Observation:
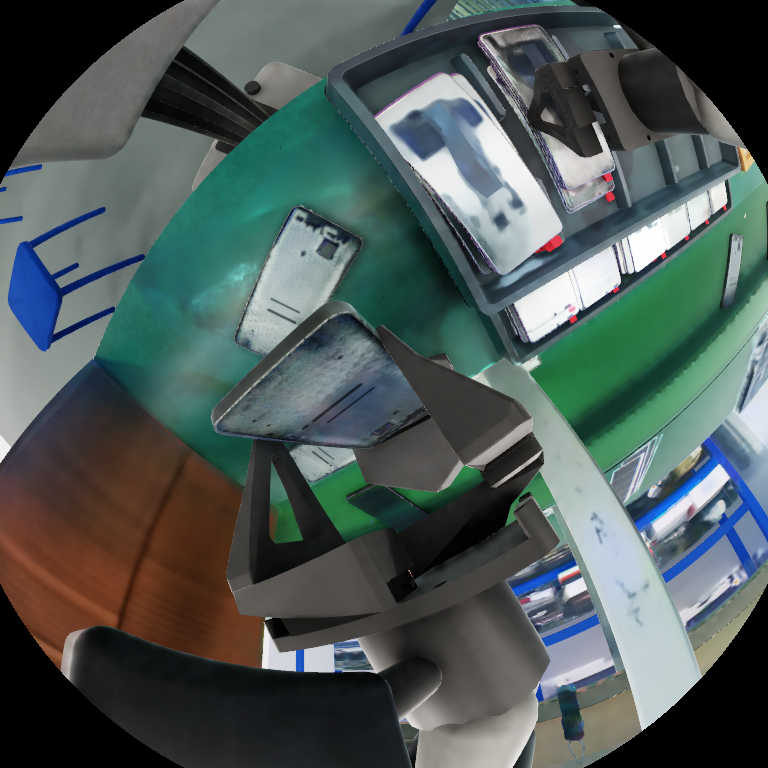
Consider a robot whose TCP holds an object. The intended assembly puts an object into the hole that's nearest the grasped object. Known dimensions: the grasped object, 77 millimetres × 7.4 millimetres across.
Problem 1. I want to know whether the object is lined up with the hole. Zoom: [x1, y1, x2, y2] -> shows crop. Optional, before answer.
[170, 270, 520, 620]
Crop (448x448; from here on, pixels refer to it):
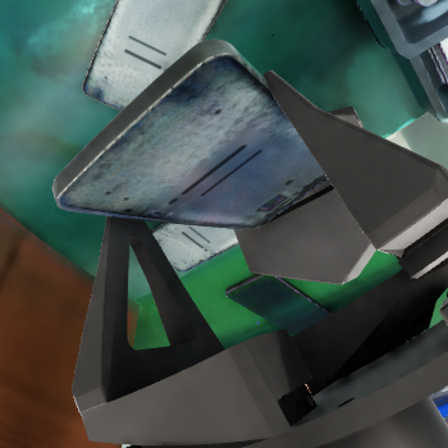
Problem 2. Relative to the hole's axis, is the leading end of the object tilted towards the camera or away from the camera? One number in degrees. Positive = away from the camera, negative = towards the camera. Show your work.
If it were straight, the object would be seen about 20° from end-on
It's seen about 19° from end-on
Its tail end leans 20 - 19 = 1° towards the camera, so its leading end points away from the camera
So: 1
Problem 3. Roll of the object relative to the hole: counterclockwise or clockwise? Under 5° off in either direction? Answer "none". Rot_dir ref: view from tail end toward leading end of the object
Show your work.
Across its leading end, its midline runs from (256, 223) to (341, 163)
Matched to the hole, that would run from (253, 216) to (345, 169)
So it's rolled about 8° counterclockwise
So: Counterclockwise
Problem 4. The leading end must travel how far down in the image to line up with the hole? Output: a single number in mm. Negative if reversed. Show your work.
Leading end at (298, 194), hole at (301, 195)
Gap along the axis ≈ 2.4 mm
Pushed straight in, it lands at (299, 194)
Its miss has a component of 0.1 px up in the image
Scale that way ≈ 1.52 px/mm
Offset = 0.1 / 1.52 = 0.1 mm
So: 0.1
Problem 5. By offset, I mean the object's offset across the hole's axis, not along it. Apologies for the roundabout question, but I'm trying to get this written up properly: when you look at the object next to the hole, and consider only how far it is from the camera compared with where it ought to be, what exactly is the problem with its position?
It's too far from the camera
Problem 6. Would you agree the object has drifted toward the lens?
No
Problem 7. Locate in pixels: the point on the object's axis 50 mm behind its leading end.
(269, 183)
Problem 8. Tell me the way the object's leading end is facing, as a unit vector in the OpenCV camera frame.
[0.37, 0.23, 0.90]
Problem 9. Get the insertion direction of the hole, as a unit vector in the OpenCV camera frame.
[0.39, 0.23, 0.89]
